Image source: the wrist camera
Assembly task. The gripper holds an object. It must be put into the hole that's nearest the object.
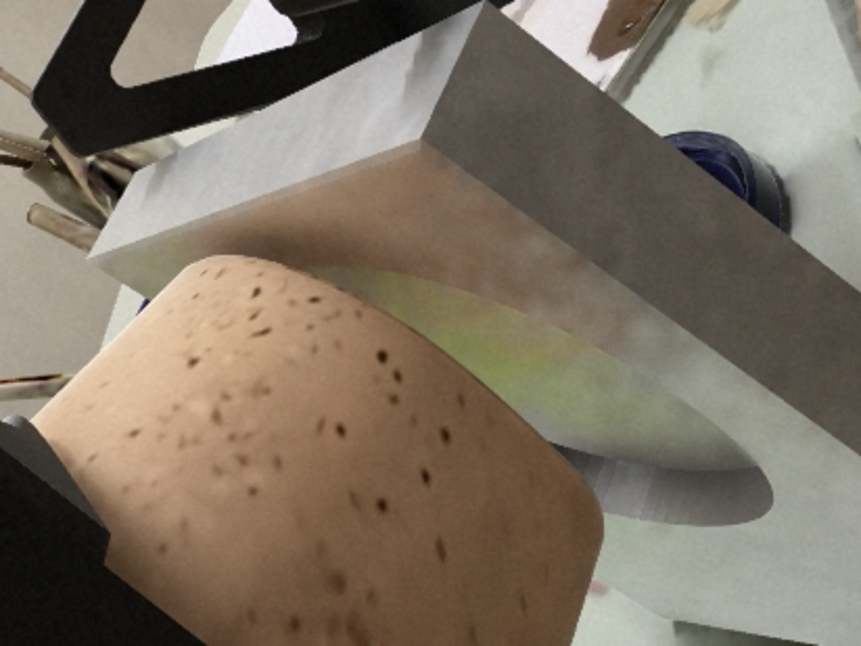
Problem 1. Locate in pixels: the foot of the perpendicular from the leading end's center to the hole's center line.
(481, 446)
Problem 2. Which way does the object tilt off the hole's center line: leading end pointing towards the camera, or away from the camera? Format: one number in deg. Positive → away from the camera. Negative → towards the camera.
2
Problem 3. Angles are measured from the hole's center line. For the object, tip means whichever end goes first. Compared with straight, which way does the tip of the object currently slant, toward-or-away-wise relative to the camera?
Away from the camera
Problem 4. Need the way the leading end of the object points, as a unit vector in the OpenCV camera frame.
[0.53, -0.74, 0.41]
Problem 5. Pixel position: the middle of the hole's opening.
(497, 405)
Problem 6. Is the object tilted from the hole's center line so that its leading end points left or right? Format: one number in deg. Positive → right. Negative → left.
8
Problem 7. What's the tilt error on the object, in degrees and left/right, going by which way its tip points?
8° right
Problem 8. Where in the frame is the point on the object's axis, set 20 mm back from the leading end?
(318, 506)
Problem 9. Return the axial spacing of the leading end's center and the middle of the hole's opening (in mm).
7.1
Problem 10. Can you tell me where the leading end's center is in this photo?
(385, 399)
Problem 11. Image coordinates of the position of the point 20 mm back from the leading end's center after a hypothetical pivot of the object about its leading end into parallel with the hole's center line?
(333, 515)
